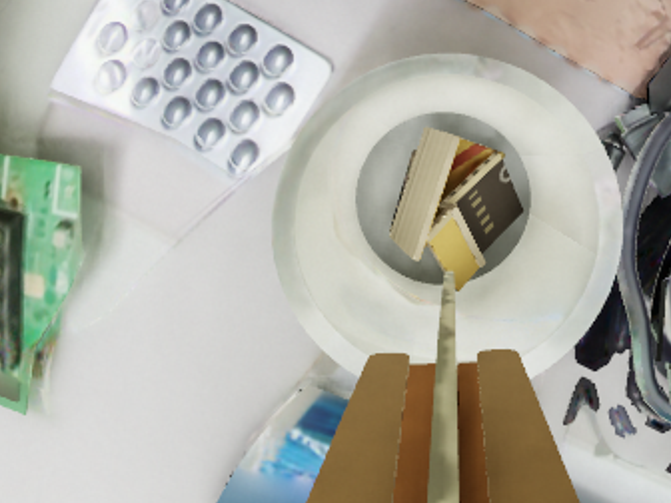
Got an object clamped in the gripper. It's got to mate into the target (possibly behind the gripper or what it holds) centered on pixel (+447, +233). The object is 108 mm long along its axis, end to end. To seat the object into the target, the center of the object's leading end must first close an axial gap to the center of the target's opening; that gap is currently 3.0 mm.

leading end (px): (449, 273)
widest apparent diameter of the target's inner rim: 340 px
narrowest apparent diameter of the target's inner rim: 334 px
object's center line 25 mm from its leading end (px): (448, 299)
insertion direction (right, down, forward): [-0.06, -0.30, 0.95]
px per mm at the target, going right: 4.4
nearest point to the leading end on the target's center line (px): (448, 235)
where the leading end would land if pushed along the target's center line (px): (449, 270)

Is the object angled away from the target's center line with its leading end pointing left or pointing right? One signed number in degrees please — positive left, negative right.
-2

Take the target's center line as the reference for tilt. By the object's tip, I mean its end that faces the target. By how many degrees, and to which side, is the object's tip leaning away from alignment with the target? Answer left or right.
2 degrees, right

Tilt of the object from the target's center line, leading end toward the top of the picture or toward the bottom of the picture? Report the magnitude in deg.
1° down

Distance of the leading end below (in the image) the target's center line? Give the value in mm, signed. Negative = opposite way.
9
